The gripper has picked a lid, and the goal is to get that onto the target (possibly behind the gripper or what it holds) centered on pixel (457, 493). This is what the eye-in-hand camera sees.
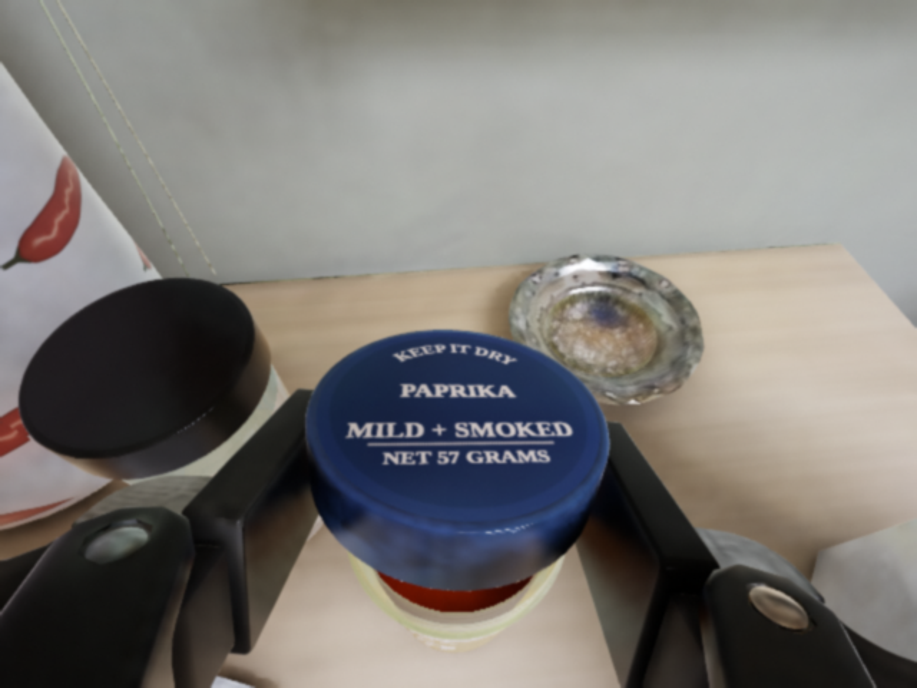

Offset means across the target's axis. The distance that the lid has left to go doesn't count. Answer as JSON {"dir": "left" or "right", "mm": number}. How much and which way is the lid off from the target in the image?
{"dir": "left", "mm": 1}

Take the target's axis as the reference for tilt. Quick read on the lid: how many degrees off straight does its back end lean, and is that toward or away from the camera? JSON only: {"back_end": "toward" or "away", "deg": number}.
{"back_end": "away", "deg": 22}

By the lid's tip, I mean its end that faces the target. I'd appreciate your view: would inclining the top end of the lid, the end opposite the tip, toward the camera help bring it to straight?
Yes

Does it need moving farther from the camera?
No.

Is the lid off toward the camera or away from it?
away

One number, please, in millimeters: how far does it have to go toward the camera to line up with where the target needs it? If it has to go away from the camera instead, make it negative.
+3 mm

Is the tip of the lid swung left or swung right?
It's swung left.
